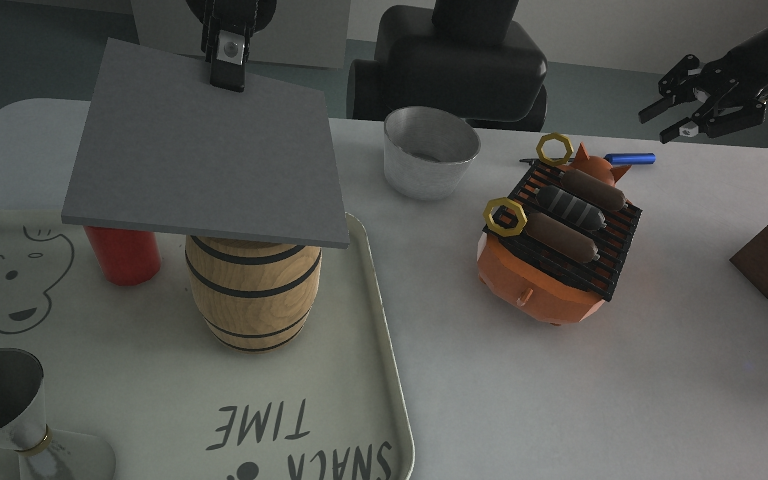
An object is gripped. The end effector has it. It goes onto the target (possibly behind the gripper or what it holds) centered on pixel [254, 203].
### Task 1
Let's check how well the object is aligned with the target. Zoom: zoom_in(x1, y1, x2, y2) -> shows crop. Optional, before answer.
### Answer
zoom_in(20, 0, 440, 420)
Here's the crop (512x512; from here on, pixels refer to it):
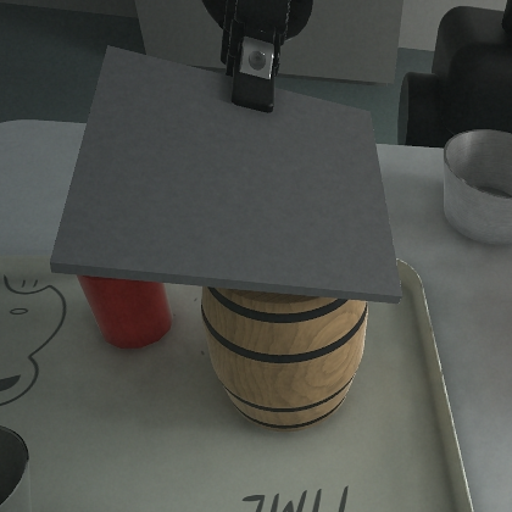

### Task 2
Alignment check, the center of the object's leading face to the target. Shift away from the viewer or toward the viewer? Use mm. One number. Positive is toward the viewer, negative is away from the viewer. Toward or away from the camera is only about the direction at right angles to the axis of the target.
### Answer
23.2

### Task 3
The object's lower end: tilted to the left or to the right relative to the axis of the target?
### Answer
Left

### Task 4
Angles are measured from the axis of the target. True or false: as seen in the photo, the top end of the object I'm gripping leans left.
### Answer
False

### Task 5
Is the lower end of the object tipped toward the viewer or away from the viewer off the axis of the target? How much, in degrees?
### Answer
Away, 8.1°

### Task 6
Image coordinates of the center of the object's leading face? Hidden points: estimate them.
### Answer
[249, 176]

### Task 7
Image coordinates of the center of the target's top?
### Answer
[285, 247]

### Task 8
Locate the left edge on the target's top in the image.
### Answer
[203, 250]

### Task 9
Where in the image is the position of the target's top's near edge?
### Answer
[291, 304]

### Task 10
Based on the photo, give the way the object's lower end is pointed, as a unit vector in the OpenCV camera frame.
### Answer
[-0.41, 0.57, 0.71]

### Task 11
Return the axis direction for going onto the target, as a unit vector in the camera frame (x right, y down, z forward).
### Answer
[-0.18, 0.68, 0.71]

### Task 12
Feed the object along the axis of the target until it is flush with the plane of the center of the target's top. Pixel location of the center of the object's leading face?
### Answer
[253, 219]

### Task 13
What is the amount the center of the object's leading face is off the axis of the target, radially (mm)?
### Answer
27.8 mm
